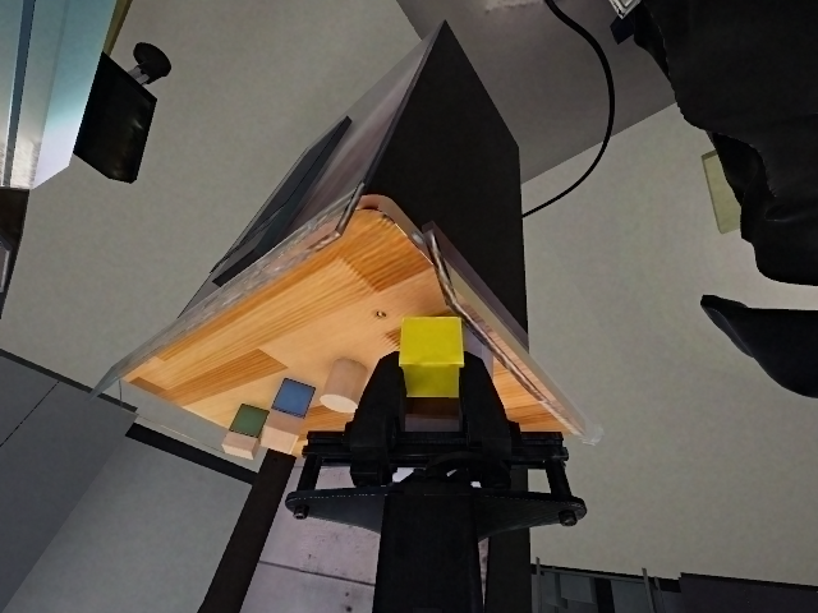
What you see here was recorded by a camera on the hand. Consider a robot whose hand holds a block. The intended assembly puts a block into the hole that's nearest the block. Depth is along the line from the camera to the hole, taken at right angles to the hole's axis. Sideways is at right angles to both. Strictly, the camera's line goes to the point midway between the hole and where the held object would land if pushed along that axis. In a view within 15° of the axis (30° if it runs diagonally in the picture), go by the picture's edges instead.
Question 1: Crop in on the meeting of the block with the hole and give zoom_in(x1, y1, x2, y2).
zoom_in(370, 320, 500, 450)
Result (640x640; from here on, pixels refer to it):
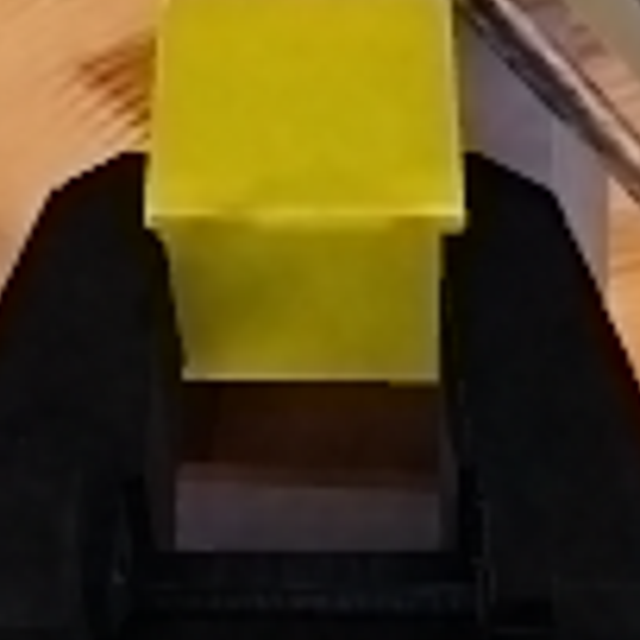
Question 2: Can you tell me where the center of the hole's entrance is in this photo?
(318, 320)
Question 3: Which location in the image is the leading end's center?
(310, 263)
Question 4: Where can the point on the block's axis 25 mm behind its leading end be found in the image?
(302, 113)
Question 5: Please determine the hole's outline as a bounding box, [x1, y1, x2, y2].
[147, 184, 481, 473]
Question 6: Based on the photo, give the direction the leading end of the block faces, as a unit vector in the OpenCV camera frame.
[0.08, 0.71, 0.70]
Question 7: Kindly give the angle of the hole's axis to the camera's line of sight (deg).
34 deg
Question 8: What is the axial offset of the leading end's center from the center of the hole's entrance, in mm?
4.8 mm
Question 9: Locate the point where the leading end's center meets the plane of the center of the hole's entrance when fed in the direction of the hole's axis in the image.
(322, 286)
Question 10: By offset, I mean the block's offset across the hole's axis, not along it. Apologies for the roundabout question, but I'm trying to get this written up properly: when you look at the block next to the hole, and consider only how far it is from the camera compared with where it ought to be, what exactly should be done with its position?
Move it closer to the camera
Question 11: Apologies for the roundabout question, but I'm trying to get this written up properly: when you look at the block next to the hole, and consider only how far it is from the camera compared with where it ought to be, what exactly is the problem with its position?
It's too far from the camera
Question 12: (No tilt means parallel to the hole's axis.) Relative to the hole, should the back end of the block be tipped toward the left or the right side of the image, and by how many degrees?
Toward the left side, 13 degrees
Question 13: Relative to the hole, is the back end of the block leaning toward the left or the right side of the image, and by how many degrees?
Toward the right side, 13 degrees
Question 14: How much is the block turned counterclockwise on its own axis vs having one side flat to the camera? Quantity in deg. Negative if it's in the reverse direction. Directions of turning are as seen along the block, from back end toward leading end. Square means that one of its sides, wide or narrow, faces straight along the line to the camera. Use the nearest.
-3
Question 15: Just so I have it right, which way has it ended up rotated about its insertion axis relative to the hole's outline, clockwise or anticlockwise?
Anticlockwise
